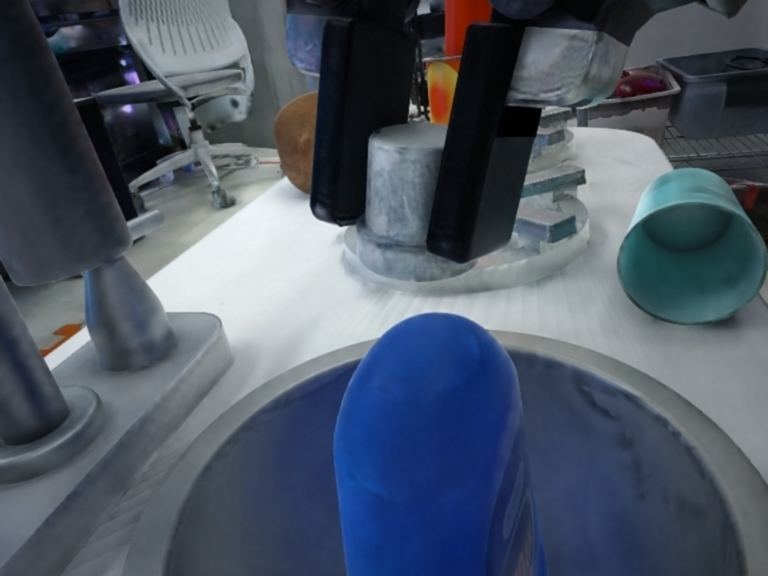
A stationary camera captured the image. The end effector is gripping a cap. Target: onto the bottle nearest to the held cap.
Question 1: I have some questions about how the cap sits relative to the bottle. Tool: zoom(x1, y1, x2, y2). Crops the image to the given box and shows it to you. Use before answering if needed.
zoom(250, 70, 590, 410)
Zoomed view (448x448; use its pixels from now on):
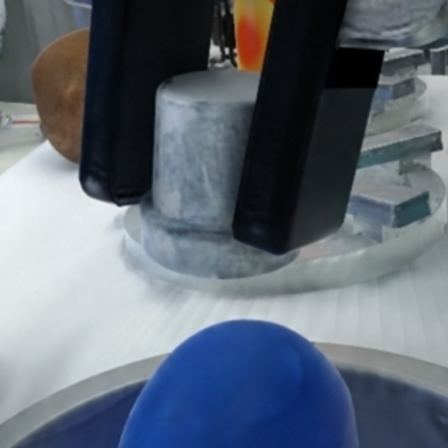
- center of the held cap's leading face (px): (222, 240)
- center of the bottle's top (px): (232, 340)
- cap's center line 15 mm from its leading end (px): (223, 149)
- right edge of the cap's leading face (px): (303, 239)
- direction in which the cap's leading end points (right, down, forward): [0.02, 0.86, 0.50]
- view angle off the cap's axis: 63°
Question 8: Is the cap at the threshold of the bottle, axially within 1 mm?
no
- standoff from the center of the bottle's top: 2.09 cm
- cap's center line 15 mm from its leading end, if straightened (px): (211, 148)
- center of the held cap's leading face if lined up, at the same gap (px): (218, 230)
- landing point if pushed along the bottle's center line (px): (236, 353)
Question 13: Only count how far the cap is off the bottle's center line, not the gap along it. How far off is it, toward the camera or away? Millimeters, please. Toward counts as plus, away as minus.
+4.5 mm
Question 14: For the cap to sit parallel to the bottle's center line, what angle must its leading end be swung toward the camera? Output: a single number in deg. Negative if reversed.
4
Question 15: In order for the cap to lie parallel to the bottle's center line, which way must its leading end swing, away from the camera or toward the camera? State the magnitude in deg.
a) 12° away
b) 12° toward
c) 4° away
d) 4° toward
d
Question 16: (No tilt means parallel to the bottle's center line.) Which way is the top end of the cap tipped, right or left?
It's tipped right.
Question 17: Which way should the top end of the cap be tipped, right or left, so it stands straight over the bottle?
It should be tipped left.
